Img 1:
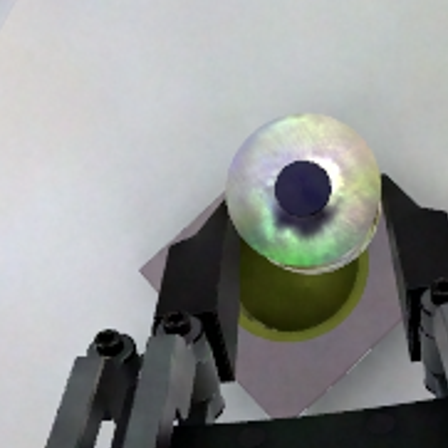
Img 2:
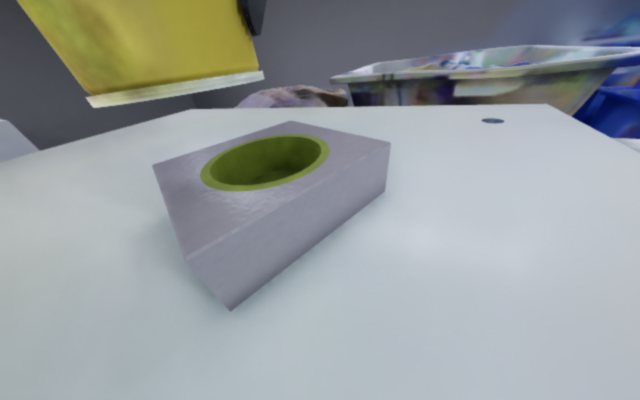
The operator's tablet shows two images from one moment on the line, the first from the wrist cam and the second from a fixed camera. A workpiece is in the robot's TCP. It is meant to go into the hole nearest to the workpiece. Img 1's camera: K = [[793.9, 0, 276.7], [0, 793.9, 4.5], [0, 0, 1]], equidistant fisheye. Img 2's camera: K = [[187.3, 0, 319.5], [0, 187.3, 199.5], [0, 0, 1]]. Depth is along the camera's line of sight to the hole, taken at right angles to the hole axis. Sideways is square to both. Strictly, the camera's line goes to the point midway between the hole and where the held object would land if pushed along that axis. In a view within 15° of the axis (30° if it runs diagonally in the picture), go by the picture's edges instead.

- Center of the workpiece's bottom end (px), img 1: [312, 206]
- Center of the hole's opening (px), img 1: [288, 263]
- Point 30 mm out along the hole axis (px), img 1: [274, 252]
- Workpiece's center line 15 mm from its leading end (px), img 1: [307, 197]
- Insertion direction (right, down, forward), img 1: [0.14, 0.41, 0.90]
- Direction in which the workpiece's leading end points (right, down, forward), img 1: [0.12, 0.40, 0.91]
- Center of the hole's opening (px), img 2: [267, 155]
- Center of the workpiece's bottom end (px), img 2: [191, 90]
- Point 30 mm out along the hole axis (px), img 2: [238, 58]
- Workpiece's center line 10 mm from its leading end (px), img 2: [167, 39]
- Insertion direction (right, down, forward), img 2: [0.11, 0.79, 0.60]
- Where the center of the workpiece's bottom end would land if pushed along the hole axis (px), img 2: [229, 174]
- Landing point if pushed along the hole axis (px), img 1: [320, 219]

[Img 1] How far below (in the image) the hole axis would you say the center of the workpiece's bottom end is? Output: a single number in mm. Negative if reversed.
-13.3

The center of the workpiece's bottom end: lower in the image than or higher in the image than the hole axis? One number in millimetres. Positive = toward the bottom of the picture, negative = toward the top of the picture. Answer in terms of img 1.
-13.3

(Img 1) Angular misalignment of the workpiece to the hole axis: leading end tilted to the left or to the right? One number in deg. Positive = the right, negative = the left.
-1

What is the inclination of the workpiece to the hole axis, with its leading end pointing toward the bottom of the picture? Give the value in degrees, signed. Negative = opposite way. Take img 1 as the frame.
-1
